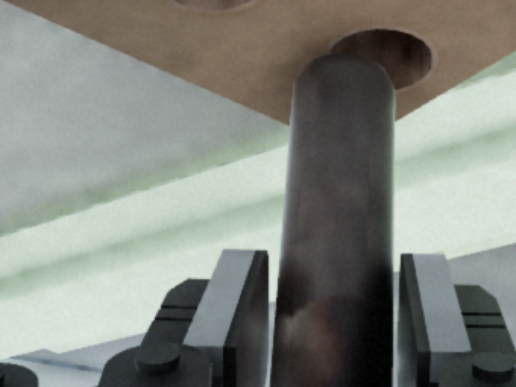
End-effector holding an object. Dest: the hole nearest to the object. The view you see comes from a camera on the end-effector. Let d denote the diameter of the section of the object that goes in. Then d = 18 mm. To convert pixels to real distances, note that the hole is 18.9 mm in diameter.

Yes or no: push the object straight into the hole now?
No. Tilt the object's back end 5 degrees nearer to the camera, pivoting on its leading end. Shift the object 6.3 mm to the right and 0.5 mm further from the camera. Then slide it straight in.
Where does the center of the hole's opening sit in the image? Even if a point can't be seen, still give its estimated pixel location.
[379, 61]
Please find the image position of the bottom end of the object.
[344, 75]
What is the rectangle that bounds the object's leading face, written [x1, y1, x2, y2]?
[298, 51, 390, 97]
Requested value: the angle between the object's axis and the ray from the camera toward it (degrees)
60
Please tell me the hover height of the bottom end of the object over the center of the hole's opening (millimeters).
3.4
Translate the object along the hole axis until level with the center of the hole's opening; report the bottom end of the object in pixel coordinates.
[344, 60]
